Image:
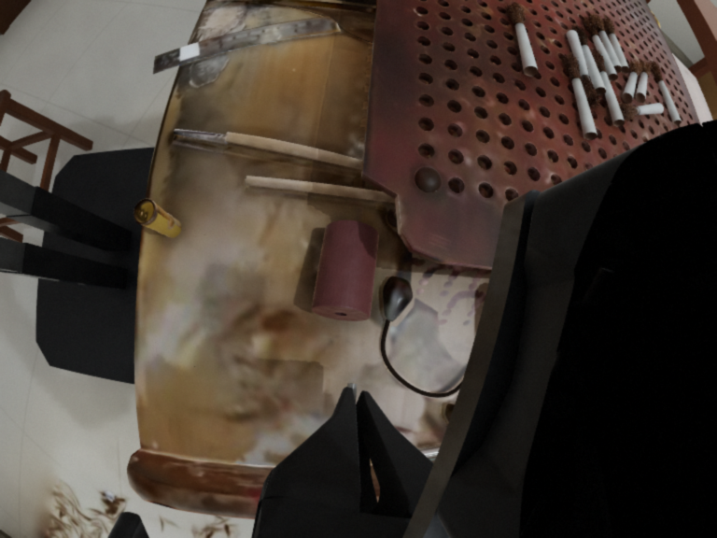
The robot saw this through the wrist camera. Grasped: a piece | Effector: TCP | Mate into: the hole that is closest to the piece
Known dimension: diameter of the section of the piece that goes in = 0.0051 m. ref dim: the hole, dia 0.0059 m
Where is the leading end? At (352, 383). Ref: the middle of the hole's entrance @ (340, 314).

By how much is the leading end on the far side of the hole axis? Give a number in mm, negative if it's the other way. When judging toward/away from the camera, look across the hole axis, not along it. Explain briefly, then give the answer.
Leading end at (352, 383), hole at (340, 314)
Gap along the axis ≈ 31.9 mm
Pushed straight in, it lands at (361, 312)
Its miss has a component of 3.9 px towards the camera
Scale that way ≈ 0.5 px/mm
Offset = 3.9 / 0.5 = 7.8 mm
So: -7.8
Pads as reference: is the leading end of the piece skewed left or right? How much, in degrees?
Can't tell exactly from this view: probably between 58° left and 3° right. A closer look or another angle would help.
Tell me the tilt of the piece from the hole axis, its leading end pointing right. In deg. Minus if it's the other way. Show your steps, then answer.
Leading end at (352, 383)
10 mm back along its center line: (350, 406)
If it were straight, that would be at (349, 406)
The difference has a component of 0.8 px right
At about 2.34 px/mm, that's 0.8 / 2.34 = 0.3 mm
Its back end leans asin(0.3 / 10) = 2° that way, so its leading end points left
So: -2
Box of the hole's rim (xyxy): [334, 312, 346, 315]
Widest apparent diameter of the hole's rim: 13 px
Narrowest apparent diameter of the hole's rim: 3 px
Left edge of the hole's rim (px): (334, 313)
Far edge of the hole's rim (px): (340, 315)
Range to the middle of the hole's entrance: 16.1 cm
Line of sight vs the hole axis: 77°
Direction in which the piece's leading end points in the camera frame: [0.09, -0.95, 0.31]
